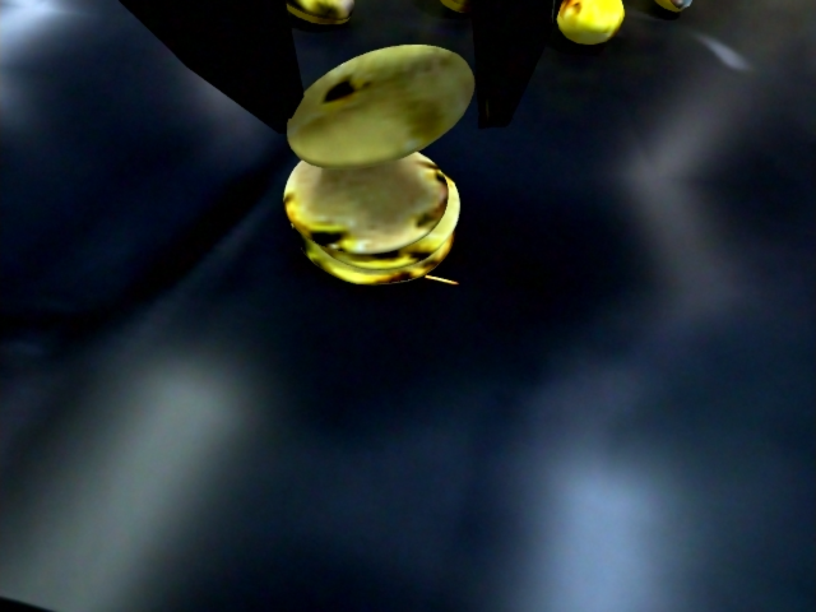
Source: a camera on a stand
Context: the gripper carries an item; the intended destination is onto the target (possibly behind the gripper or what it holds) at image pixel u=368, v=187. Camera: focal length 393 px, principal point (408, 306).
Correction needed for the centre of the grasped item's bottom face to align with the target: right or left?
Left
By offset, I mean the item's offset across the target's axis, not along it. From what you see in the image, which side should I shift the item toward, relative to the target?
The left
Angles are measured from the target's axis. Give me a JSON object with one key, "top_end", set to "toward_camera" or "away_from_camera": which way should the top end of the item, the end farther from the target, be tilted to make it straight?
{"top_end": "toward_camera"}
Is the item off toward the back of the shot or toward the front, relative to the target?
Toward the back
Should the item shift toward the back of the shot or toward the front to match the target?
Toward the front
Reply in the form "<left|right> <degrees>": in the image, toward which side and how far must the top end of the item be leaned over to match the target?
right 17
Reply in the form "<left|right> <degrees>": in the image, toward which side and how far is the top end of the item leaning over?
left 17
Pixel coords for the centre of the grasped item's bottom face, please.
(380, 112)
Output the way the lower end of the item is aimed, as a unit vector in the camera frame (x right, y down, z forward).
[0.24, 0.54, 0.81]
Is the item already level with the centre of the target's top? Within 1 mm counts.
No
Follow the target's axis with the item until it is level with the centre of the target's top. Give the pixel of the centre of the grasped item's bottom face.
(380, 183)
